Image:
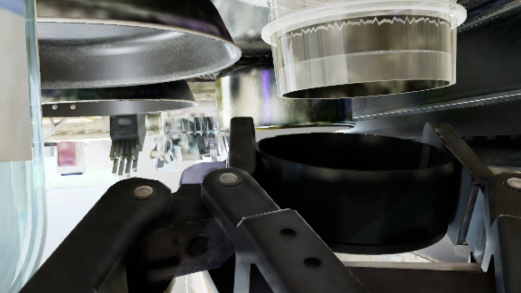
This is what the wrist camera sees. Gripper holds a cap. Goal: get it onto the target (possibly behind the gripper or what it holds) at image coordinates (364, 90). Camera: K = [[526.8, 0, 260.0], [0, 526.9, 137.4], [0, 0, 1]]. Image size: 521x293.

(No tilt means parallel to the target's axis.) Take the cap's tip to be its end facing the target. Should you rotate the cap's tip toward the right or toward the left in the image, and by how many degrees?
Toward the left, 7°

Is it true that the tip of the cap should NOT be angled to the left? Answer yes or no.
no

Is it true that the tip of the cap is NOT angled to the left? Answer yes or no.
yes

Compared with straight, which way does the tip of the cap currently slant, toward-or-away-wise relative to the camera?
Toward the camera

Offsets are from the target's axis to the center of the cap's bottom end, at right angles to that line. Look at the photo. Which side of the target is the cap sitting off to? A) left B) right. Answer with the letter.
A

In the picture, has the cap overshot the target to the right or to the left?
It has overshot to the left.
